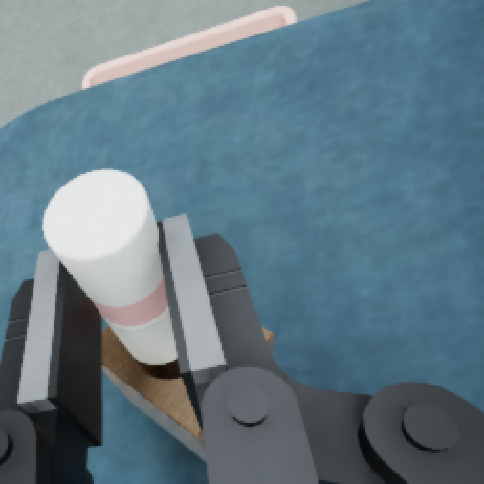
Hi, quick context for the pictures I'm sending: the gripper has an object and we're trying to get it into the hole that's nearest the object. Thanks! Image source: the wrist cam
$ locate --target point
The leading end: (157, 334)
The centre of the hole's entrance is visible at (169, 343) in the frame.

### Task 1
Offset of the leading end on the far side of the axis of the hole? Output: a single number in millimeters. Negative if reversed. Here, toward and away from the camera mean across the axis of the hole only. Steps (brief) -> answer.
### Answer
Leading end at (157, 334), hole at (169, 343)
Gap along the axis ≈ 3.3 mm
Pushed straight in, it lands at (160, 339)
Its miss has a component of 7.2 px further from the camera
Scale that way ≈ 2.88 px/mm
Offset = 7.2 / 2.88 = 2.5 mm
Answer: 2.5
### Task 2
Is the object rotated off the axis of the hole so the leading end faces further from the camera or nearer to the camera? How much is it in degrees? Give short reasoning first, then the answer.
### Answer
If it were straight, the object would be seen about 29° from end-on
It's seen about 24° from end-on
Its rear end leans 29 - 24 = 5° nearer to the camera, so its leading end points further from the camera
Answer: further, 5 degrees
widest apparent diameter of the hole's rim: 76 px
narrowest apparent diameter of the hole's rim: 68 px
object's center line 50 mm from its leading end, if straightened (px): (106, 227)
